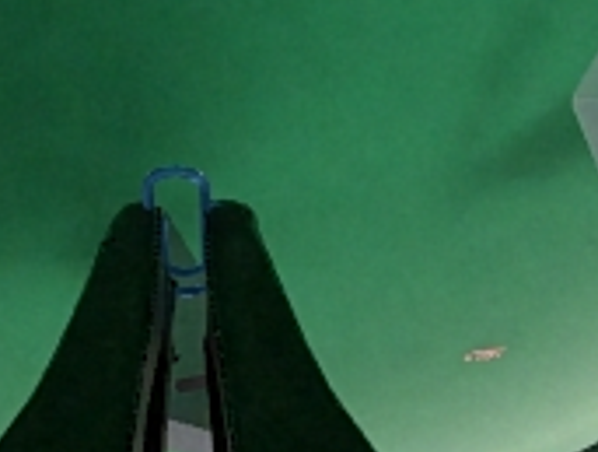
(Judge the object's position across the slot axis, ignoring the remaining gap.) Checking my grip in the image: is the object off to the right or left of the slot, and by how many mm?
Left, 3.2 mm
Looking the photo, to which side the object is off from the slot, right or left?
Left
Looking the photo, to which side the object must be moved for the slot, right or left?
Right
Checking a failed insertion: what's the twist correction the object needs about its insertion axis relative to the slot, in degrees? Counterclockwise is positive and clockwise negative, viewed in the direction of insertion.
12.4°
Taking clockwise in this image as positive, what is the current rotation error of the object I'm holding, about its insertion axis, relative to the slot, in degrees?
+12.4°
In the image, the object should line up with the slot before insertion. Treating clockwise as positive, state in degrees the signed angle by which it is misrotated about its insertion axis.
+12.4°
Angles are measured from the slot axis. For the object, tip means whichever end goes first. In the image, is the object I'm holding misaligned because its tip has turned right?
Yes
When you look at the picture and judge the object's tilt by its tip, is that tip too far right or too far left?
The tip is too far right.
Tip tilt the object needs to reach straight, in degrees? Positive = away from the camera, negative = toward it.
+8.1°
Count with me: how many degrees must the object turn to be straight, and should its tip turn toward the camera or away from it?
8.1 degrees, away from the camera.
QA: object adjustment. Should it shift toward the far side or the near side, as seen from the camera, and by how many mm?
Near side, 4.7 mm
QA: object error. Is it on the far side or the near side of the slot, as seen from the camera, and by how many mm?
Far side, 4.7 mm
